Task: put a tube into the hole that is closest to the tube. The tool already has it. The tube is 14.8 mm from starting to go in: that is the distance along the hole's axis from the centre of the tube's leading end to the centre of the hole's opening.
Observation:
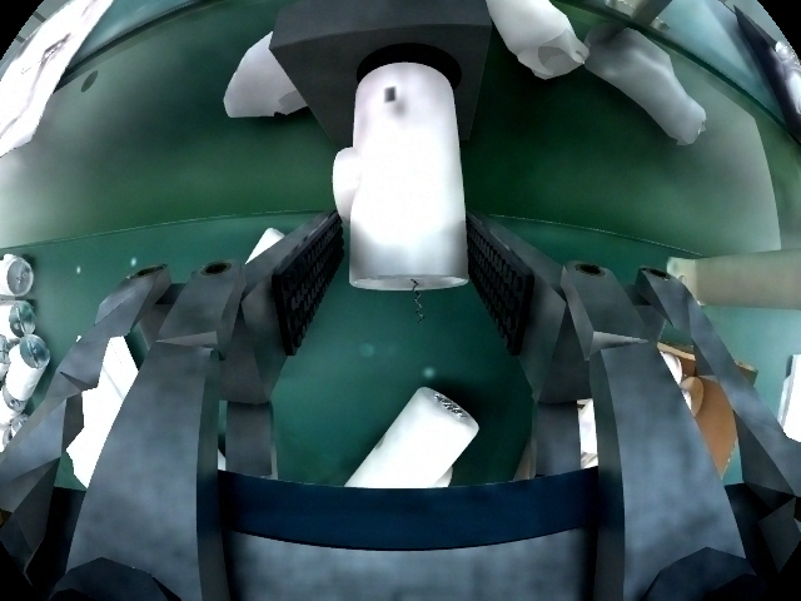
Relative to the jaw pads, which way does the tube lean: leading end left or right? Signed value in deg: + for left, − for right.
1
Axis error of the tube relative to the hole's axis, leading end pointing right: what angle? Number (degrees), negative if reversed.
-1
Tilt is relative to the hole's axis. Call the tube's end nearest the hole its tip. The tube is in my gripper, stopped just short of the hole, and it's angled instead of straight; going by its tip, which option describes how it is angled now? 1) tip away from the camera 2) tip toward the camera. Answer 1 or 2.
1
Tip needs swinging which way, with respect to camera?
Toward the camera.
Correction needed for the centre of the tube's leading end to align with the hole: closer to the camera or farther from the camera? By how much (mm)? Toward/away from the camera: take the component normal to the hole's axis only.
6.7 mm farther
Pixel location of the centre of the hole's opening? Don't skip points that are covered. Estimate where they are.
(409, 77)
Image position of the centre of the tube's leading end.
(404, 91)
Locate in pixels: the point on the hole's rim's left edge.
(363, 79)
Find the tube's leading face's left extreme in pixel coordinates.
(358, 94)
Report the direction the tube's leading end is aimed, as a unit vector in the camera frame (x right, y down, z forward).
[-0.02, -1.00, 0.08]
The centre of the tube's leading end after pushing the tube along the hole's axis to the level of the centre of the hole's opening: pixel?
(403, 69)
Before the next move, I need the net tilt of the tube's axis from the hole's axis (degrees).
5
